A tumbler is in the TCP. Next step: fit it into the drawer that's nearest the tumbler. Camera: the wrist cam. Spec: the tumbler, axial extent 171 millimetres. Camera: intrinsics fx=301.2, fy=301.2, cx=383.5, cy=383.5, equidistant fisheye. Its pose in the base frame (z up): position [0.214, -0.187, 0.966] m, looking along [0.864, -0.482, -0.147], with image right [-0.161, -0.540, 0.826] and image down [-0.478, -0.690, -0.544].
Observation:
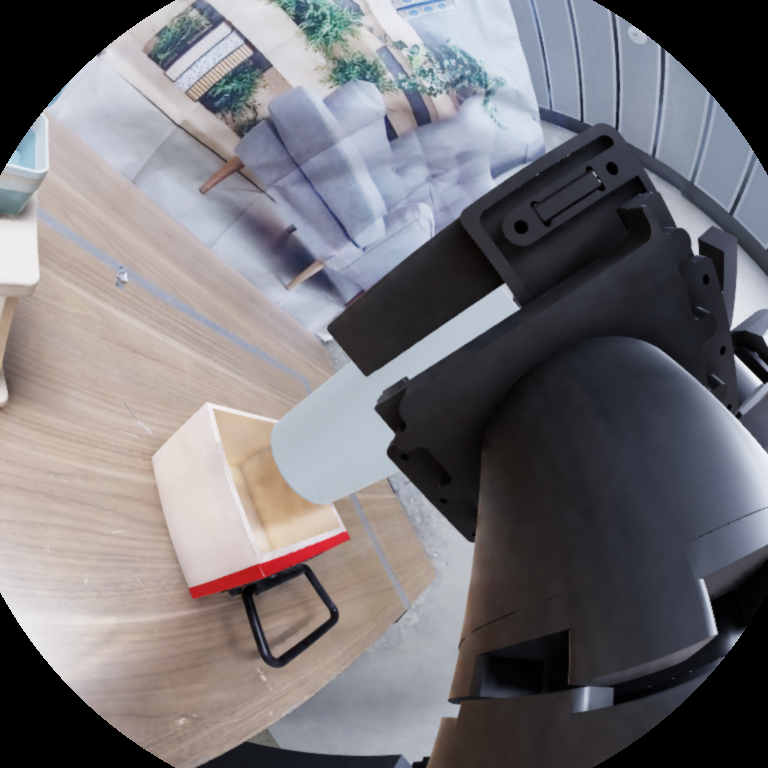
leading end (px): (305, 461)
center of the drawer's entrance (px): (281, 476)
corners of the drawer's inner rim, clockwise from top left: (212, 407), (295, 427), (340, 527), (261, 554)
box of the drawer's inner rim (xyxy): [212, 407, 340, 554]
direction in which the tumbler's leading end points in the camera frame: [-0.81, 0.54, 0.21]
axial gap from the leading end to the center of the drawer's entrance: 0.0231 m
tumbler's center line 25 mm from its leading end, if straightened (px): (331, 445)
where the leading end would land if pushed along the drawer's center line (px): (284, 474)
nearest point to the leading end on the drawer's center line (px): (302, 463)

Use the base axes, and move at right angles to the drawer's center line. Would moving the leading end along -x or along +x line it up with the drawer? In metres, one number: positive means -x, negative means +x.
+0.0046

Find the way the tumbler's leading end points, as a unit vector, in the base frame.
[0.05, -0.03, -1.00]

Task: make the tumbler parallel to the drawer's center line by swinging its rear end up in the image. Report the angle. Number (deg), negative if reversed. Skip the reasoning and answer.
0

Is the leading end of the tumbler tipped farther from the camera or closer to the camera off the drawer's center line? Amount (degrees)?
4 degrees farther

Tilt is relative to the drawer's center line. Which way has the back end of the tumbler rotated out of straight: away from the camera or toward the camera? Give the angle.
Toward the camera, 4°

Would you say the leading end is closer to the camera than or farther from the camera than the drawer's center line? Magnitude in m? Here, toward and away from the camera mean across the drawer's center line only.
0.0053 m farther

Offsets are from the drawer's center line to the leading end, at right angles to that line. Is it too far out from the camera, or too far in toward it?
Too far out from the camera, 5.3 mm.

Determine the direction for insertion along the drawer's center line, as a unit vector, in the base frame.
[0.00, 0.00, -1.00]

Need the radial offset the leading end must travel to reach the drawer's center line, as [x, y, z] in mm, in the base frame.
[-4.6, 2.6, 0.0]
